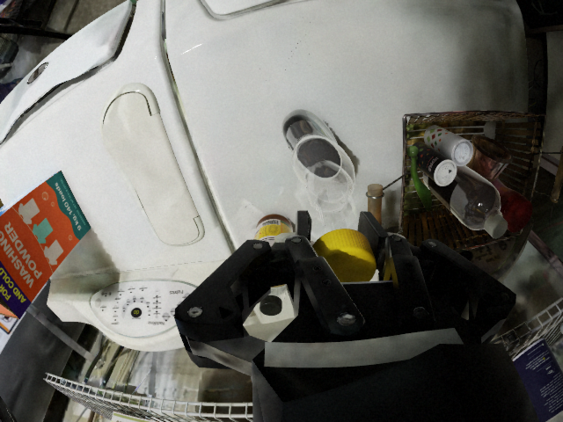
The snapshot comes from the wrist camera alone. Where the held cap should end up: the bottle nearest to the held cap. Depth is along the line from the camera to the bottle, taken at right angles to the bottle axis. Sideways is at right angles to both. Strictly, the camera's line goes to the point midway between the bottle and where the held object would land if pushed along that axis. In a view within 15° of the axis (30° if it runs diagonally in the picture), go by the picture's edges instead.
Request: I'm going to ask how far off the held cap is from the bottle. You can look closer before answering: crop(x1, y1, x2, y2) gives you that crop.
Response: crop(260, 130, 420, 290)
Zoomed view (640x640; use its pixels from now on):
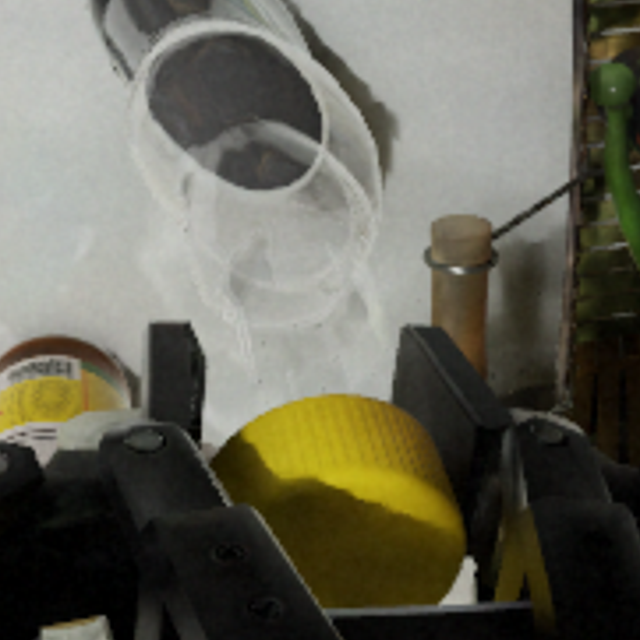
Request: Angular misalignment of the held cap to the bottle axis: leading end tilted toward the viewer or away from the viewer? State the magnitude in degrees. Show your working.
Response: Leading end at (321, 493)
10 mm back along its center line: (333, 541)
If it were straight, that would be at (334, 541)
The difference has a component of 0.4 px toward the viewer
At about 5.21 px/mm, that's 0.4 / 5.21 = 0.1 mm
Its back end leans asin(0.1 / 10) = 1° that way, so its leading end points away from the viewer
So: 1° away
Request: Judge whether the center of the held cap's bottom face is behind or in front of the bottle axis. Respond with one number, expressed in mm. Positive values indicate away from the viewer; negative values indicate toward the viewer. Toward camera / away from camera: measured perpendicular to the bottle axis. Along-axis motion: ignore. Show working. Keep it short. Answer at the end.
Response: Leading end at (321, 493), bottle at (318, 343)
Gap along the axis ≈ 47.1 mm
Pushed straight on, it lands at (272, 322)
Its miss has a component of 34.7 px toward the viewer
Scale that way ≈ 4.62 px/mm
Offset = 34.7 / 4.62 = 7.5 mm
So: -7.5
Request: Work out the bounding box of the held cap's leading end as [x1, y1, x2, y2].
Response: [199, 393, 439, 580]
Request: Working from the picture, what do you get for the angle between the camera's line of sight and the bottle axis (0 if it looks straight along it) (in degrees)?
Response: 34
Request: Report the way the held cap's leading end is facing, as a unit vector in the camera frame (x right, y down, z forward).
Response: [0.01, -0.51, 0.86]
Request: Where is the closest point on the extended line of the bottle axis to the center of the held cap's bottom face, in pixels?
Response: (376, 515)
